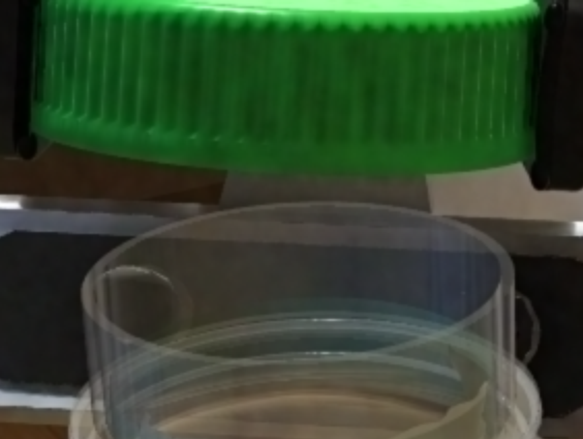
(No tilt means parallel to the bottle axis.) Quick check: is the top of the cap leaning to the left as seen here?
No.
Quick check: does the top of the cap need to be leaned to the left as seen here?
Yes.
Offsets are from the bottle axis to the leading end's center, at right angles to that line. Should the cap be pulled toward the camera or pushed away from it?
pulled
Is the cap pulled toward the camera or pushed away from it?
pushed
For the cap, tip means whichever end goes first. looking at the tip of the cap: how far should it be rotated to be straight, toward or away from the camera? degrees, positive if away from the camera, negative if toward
+11°
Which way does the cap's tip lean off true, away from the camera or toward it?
Toward
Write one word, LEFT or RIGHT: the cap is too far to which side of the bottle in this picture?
LEFT
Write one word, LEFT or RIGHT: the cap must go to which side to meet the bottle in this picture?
RIGHT
